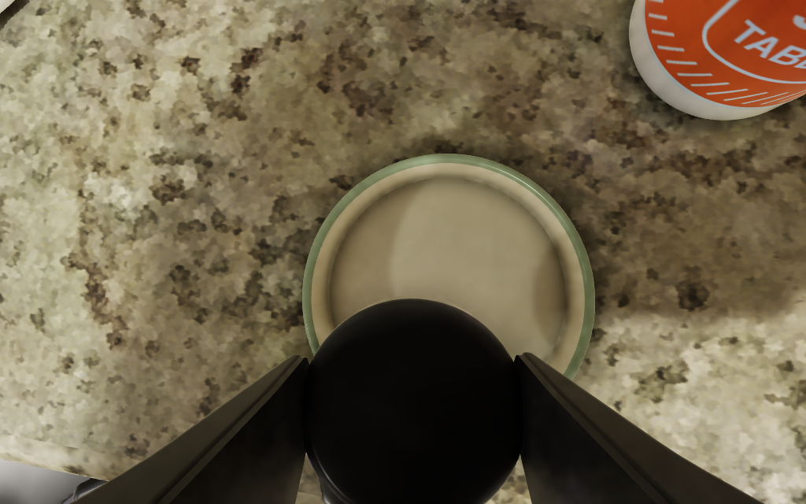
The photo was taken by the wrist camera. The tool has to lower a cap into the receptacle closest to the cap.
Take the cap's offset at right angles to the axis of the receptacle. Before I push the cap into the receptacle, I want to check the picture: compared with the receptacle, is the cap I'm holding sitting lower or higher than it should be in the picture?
lower
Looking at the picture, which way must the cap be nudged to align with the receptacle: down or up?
Up
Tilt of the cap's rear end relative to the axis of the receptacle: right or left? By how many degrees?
4° right
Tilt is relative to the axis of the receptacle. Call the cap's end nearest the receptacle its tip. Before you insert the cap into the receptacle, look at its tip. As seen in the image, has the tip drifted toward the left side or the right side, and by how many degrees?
The left side, 4 degrees
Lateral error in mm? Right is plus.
-6.1 mm
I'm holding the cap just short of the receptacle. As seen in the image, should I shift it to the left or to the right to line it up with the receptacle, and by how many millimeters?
To the right, 6.1 mm
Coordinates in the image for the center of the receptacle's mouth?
[443, 298]
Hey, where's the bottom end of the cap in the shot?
[412, 392]
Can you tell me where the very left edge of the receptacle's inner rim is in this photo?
[308, 297]
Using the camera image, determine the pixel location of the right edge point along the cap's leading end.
[511, 393]
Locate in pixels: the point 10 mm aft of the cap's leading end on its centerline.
[412, 408]
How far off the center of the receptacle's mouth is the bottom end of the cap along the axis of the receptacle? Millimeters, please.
Hard to tell from nearly end-on: about 16 to 28 mm. A side view would help.
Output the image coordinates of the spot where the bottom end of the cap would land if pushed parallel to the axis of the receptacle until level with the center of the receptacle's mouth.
[419, 369]
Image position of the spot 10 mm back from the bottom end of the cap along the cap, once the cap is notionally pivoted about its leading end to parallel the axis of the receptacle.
[408, 408]
